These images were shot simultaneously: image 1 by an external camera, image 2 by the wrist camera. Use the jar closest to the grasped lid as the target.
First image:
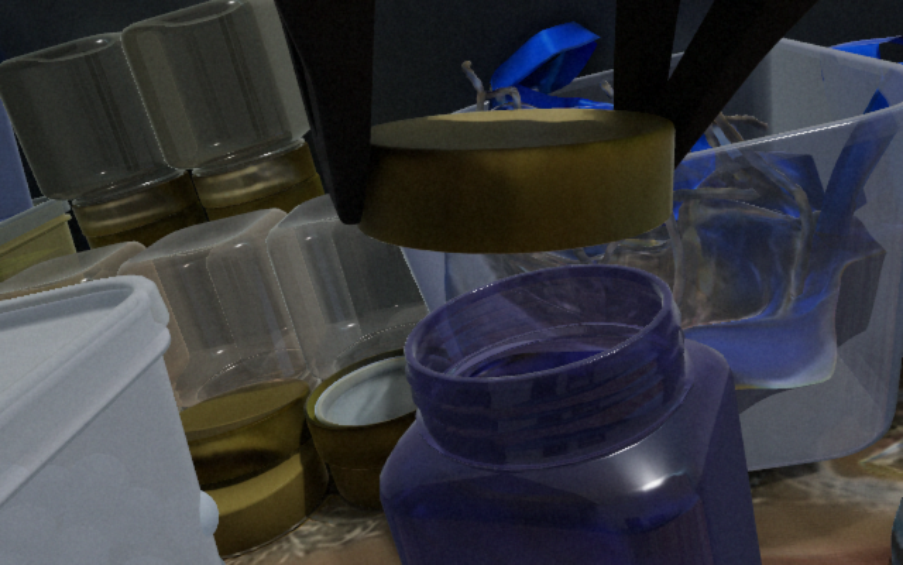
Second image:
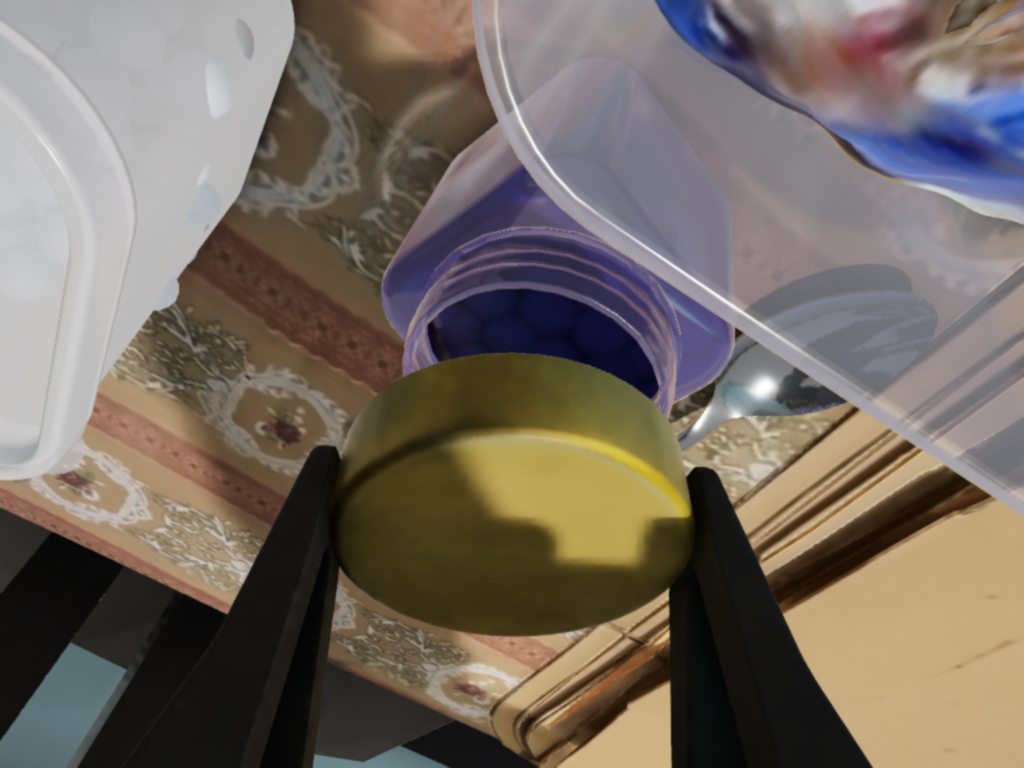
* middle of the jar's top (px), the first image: (533, 314)
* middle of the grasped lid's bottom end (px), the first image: (510, 211)
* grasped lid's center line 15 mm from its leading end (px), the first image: (508, 128)
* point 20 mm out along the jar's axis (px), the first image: (510, 216)
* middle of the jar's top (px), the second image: (531, 396)
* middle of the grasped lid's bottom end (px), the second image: (512, 475)
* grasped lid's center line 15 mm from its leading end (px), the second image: (510, 551)
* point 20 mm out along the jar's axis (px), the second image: (510, 472)
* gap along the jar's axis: 20.8 mm
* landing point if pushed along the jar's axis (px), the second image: (534, 395)
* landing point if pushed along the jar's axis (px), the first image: (535, 313)
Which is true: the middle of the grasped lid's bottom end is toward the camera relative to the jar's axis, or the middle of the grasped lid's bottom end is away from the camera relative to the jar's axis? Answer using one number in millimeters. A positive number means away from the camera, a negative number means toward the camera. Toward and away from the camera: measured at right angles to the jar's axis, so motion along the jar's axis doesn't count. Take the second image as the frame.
-0.3
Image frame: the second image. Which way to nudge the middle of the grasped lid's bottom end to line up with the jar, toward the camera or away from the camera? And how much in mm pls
away, 0.3 mm
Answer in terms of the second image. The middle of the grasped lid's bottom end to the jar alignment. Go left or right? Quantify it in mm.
left, 0.4 mm
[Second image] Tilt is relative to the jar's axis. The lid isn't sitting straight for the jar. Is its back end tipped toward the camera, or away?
Away
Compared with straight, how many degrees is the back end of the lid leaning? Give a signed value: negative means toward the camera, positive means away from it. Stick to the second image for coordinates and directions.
+2°
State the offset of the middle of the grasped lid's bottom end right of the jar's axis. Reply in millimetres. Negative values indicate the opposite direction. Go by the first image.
0.3
